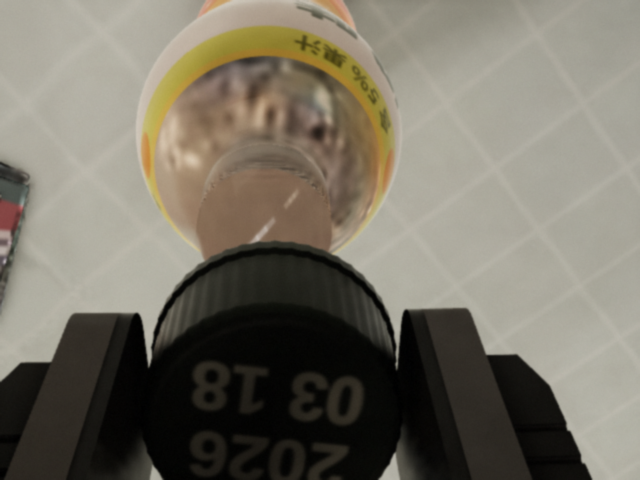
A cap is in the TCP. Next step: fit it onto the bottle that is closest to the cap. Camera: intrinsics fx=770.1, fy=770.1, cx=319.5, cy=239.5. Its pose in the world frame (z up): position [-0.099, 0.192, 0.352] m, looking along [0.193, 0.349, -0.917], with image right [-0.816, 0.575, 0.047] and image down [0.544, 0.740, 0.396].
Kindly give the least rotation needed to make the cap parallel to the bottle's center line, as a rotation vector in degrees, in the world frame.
[-2, 1, 0]
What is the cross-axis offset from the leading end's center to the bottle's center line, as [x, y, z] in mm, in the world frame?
[3.5, 1.0, 0.0]
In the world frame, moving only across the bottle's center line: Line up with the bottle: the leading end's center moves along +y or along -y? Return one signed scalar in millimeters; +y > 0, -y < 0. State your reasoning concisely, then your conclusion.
Move right ≈ -2.1 mm, along [-0.79, 0.62, 0.00]
Move farther from the camera ≈ 3.0 mm, along [0.62, 0.79, 0.00]
y: -2.1 × 0.62 + 3.0 × 0.79 = 1.1 mm
So: 1.1
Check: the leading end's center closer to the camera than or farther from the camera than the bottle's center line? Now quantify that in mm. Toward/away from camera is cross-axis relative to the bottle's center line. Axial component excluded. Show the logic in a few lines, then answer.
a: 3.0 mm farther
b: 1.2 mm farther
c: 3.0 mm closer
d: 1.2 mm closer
Leading end at (275, 351), bottle at (264, 233)
Gap along the axis ≈ 45.8 mm
Pushed straight on, it lands at (276, 218)
Its miss has a component of 15.1 px closer to the camera
Scale that way ≈ 5.07 px/mm
Offset = 15.1 / 5.07 = 3.0 mm
So: c
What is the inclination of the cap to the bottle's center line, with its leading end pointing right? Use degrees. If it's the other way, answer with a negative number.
0
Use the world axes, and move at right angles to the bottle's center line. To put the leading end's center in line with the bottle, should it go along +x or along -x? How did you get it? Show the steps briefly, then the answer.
Move right ≈ -2.1 mm, along [-0.79, 0.62, 0.00]
Move farther from the camera ≈ 3.0 mm, along [0.62, 0.79, 0.00]
x: -2.1 × -0.79 + 3.0 × 0.62 = 3.5 mm
So: +x
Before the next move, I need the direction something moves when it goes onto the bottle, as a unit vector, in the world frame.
[0.00, 0.00, -1.00]
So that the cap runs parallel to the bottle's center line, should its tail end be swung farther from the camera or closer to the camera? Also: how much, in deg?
2° farther
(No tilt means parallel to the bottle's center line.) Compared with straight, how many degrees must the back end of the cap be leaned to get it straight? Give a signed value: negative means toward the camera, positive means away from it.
+2°
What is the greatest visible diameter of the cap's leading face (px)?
240
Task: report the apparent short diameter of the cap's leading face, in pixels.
211
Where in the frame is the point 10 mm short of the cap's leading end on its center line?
(274, 394)
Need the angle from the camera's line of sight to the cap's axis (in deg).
29
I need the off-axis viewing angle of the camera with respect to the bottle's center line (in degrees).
23
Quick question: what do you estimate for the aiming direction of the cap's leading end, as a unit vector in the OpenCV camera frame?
[-0.04, -0.36, 0.93]
